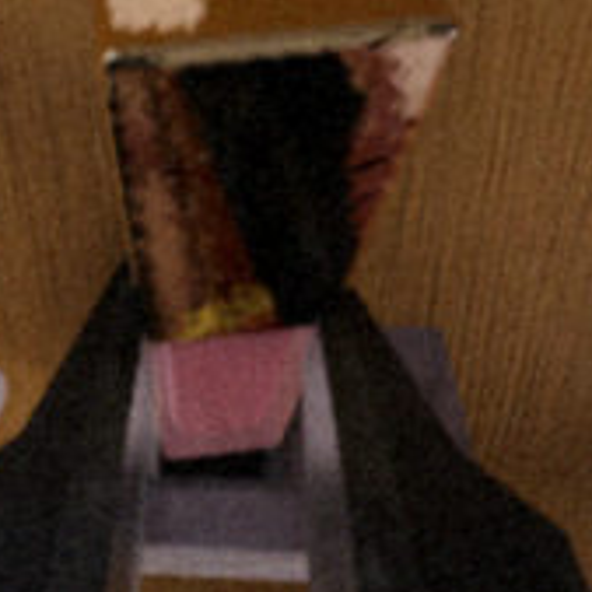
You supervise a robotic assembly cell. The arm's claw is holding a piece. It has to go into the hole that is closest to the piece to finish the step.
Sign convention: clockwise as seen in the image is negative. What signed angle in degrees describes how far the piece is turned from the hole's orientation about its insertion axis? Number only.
9.3
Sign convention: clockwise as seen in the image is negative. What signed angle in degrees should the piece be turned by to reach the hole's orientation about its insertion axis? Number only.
-9.3
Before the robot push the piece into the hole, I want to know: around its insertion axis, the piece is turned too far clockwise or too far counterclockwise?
Too far counterclockwise
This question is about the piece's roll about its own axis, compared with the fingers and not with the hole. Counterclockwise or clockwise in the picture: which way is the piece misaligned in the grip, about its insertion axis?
counterclockwise
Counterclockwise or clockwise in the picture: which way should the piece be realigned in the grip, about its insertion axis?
clockwise
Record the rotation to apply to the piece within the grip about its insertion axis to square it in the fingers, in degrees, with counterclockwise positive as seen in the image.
-9.9°
